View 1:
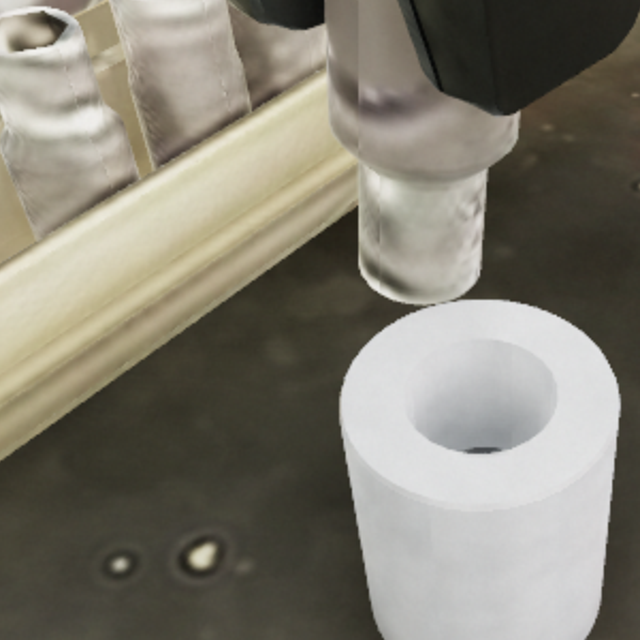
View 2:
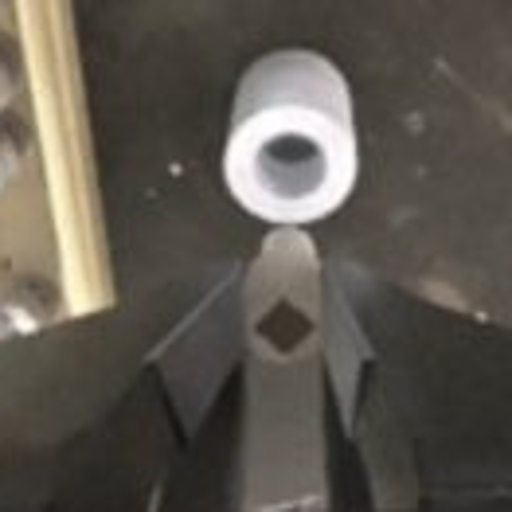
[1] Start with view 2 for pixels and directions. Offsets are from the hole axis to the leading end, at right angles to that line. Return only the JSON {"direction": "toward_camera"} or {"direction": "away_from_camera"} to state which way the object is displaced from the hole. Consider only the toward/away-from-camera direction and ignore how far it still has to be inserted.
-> {"direction": "away_from_camera"}

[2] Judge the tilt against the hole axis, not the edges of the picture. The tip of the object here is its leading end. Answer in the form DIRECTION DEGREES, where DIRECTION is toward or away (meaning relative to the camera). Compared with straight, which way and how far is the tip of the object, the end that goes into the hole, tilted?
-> away 7
